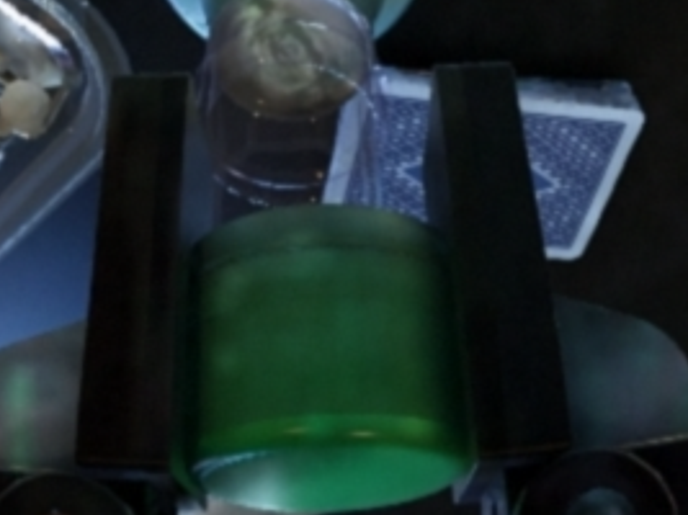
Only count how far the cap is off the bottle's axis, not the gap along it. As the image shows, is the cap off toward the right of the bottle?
Yes

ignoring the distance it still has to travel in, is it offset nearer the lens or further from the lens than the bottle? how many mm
nearer the lens, 5.2 mm

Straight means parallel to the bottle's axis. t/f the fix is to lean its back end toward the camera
true
